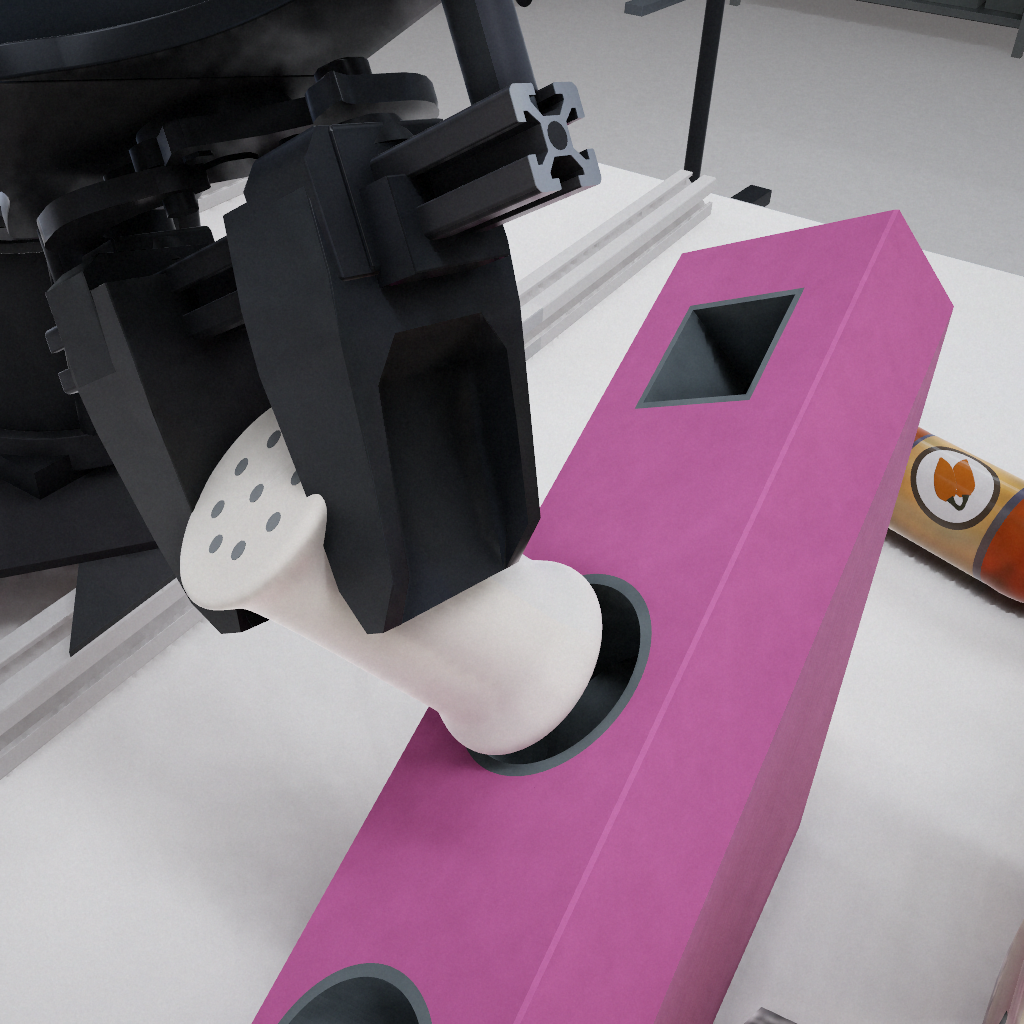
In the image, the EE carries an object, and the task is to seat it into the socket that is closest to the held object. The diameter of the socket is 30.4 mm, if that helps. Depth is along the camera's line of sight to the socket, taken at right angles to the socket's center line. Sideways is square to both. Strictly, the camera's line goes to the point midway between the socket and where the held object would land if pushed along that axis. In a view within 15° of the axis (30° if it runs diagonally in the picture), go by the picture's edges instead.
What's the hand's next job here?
Swing the object's rear end 8° toward the top of the picture and 4° to the far side, pivoting on its leading end. Shift the object 1.6 mm toward the top of the picture and 1.4 mm to the near side. Then guide it straight in.
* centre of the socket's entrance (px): x=551, y=670
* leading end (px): x=522, y=658
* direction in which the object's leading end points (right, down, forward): [0.65, 0.48, 0.59]
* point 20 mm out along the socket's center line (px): x=466, y=592
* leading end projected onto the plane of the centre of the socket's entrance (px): x=539, y=674
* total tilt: 8°
